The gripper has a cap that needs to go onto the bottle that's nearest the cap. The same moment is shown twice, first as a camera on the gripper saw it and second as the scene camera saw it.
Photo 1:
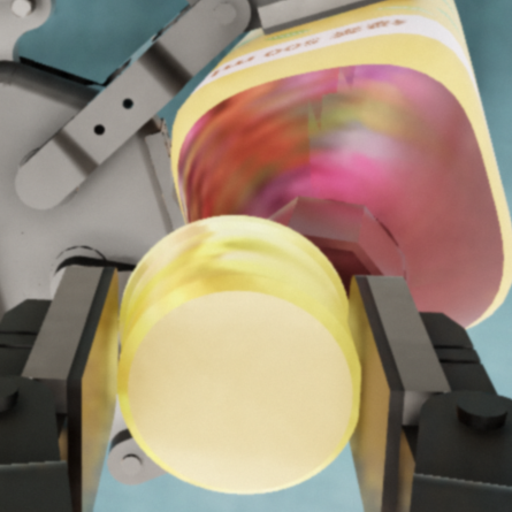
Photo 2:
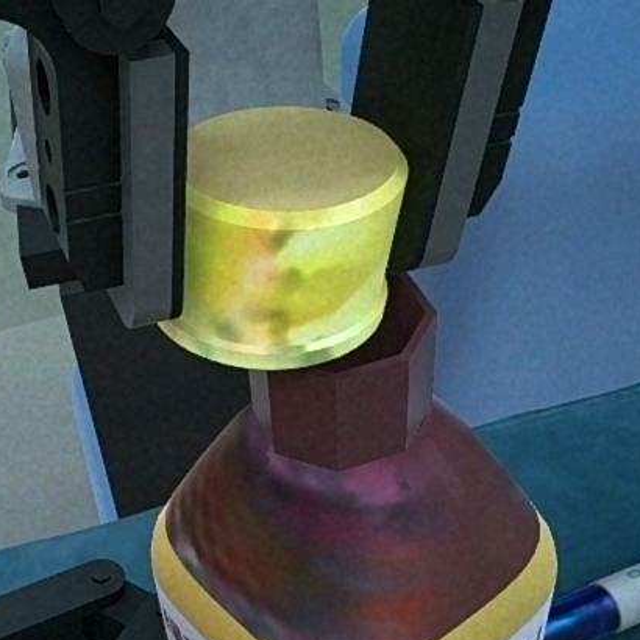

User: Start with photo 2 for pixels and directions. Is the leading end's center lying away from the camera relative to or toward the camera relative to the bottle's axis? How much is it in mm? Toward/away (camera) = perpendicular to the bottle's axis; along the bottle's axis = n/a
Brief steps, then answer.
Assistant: Photo 2: leading end at [264, 299], bottle at [337, 314]
Photo 1: leading end at [234, 321], bottle at [310, 318]
Let g be the gap along the axis, d the offset away from photo 2's camera, and s the offset to the right in photo 2
s ≈ -10.2 mm
In photo 2 it looks 2.7 mm out along the axis: 0.76 g + 0.65 d + 0.03 s = 2.7
In photo 1 it looks 3.1 mm out along the axis: 0.39 g - 0.9 d + 0.2 s = 3.1
Solving: g = 6.4 mm, d = -2.9 mm
Answer: Toward, 2.9 mm
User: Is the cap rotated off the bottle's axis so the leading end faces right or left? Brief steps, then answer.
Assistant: Leading end at [264, 299]
20 mm back along its center line: [278, 173]
If it were straight, that would be at [255, 179]
The difference has a component of 23.3 px right
At about 7.83 px/mm, that's 23.3 / 7.83 = 3.0 mm
Its rear end leans asin(3.0 / 20) = 9° that way, so its leading end points left
Answer: Left
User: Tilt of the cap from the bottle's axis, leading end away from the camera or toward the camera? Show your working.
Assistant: Leading end at [264, 299]
20 mm back along its center line: [278, 173]
If it were straight, that would be at [255, 179]
The difference has a component of 5.2 px away from the camera
At about 4.32 px/mm, that's 5.2 / 4.32 = 1.2 mm
Its rear end leans asin(1.2 / 20) = 3° that way, so its leading end points toward the camera
Answer: Toward
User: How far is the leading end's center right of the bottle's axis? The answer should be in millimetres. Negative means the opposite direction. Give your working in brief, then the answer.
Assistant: Leading end at [264, 299], bottle at [337, 314]
Gap along the axis ≈ 6.4 mm
Pushed straight on, it lands at [267, 332]
Its miss has a component of 70.3 px left
Scale that way ≈ 6.92 px/mm
Offset = 70.3 / 6.92 = 10.2 mm
Answer: -10.2
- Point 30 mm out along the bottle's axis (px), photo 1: [288, 411]
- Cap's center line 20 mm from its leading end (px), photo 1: [235, 383]
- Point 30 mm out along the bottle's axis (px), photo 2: [333, 133]
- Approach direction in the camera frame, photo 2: [0.19, 0.67, 0.71]
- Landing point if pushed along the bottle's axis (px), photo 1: [241, 304]
